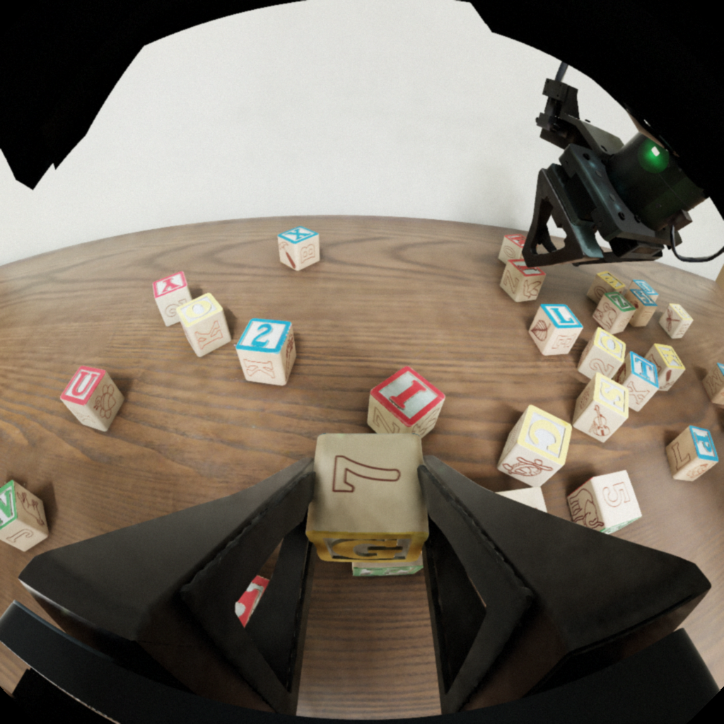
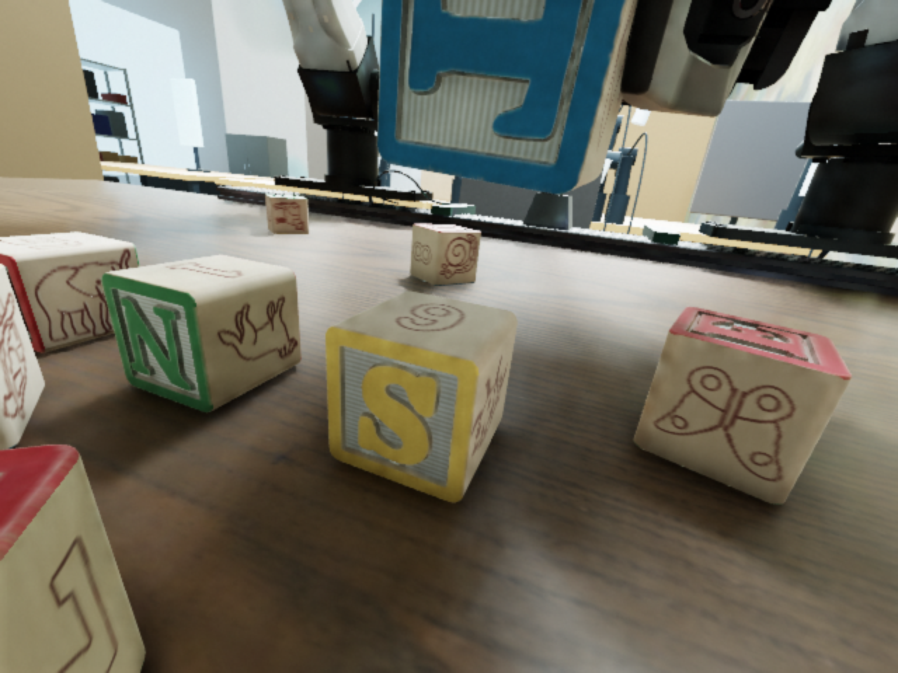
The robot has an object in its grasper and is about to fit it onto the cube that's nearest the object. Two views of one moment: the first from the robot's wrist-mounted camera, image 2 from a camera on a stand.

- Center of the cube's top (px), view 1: [389, 532]
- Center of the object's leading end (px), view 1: [369, 520]
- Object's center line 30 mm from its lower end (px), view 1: [367, 479]
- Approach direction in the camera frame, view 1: [-0.04, 0.68, 0.73]
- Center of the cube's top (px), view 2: [432, 317]
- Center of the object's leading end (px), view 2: [499, 174]
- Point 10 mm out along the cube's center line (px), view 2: [435, 268]
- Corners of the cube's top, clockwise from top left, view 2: [325, 324], [404, 288], [517, 311], [476, 361]
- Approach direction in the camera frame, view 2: [-0.09, 0.92, 0.37]
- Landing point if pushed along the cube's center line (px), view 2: [480, 323]
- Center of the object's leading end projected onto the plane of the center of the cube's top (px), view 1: [365, 537]
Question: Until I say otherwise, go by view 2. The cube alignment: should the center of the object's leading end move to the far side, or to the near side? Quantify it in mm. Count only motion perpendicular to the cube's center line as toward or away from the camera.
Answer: Far side, 1.2 mm
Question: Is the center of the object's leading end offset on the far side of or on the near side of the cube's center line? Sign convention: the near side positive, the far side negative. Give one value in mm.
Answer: 1.2
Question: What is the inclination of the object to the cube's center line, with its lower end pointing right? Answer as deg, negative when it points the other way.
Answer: -2.4
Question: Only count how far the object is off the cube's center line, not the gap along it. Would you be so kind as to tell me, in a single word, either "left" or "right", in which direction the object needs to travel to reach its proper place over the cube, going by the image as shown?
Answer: left
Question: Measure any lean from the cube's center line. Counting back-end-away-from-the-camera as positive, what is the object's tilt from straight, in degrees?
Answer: -5.8 degrees
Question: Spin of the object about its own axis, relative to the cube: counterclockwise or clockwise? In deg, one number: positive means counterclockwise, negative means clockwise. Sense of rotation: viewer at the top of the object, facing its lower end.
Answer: -2.4
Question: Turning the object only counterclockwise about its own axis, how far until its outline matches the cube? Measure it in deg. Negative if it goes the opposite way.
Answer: 2.4
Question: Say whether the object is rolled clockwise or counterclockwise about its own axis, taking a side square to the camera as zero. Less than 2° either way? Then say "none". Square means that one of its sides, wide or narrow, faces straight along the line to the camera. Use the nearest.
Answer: Clockwise
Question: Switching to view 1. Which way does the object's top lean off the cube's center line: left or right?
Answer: Left
